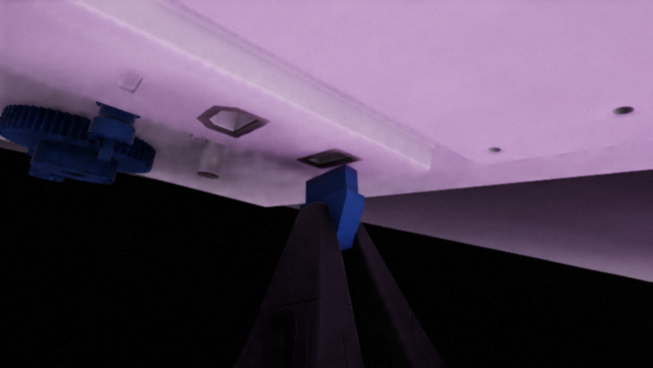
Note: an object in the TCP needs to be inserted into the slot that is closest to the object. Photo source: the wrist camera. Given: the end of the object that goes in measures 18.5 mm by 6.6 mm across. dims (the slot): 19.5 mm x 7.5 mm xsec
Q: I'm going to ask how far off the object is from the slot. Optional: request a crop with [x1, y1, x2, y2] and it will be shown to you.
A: [280, 130, 400, 250]
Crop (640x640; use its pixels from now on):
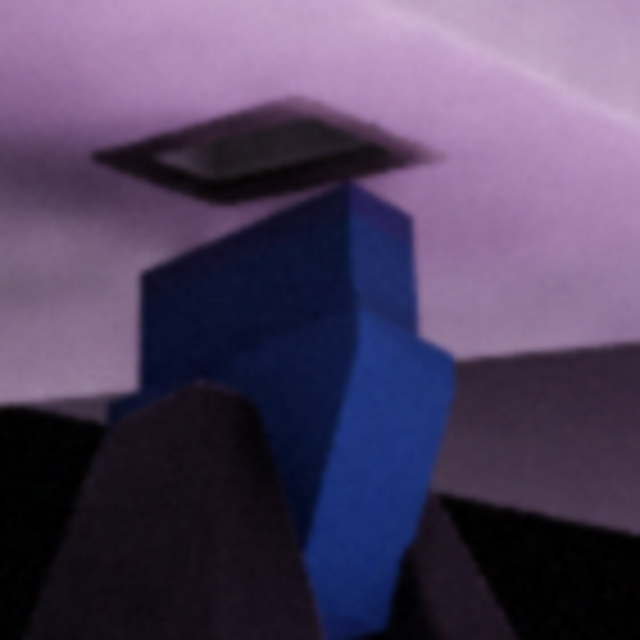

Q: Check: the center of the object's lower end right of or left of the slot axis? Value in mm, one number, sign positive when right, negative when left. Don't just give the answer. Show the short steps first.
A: Leading end at (272, 245), slot at (257, 157)
Gap along the axis ≈ 5.5 mm
Pushed straight in, it lands at (284, 165)
Its miss has a component of 27.8 px right
Scale that way ≈ 15.05 px/mm
Offset = 27.8 / 15.05 = 1.8 mm
Final answer: 1.8

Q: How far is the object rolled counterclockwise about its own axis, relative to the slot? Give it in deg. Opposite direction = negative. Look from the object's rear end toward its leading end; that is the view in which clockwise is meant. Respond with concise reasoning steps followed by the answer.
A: Across its leading end, its midline runs from (171, 288) to (382, 198)
Matched to the slot, that would run from (186, 294) to (367, 191)
So it's rolled about 8° clockwise
Final answer: -8

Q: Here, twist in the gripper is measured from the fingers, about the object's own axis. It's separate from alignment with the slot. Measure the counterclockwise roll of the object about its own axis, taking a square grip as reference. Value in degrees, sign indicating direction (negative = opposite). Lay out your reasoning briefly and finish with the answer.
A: Across its leading end, its midline runs from (171, 288) to (382, 198)
Square in the fingers, that would run from (185, 293) to (368, 192)
So it's rolled about 8° clockwise
Final answer: -8

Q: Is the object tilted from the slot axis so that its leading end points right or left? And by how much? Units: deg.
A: 9° left

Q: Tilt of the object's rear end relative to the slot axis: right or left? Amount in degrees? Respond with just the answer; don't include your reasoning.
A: 9° right

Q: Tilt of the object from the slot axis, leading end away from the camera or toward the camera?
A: away

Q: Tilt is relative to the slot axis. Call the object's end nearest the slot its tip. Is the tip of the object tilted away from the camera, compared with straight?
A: Yes

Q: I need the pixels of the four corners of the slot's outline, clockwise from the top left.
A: (127, 162), (309, 115), (398, 152), (212, 194)

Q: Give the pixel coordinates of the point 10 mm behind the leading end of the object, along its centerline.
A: (275, 386)

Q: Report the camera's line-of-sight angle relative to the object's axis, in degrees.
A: 63

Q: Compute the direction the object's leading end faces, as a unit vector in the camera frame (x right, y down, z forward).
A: [-0.02, -0.90, 0.44]

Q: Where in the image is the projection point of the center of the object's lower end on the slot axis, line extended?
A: (244, 238)
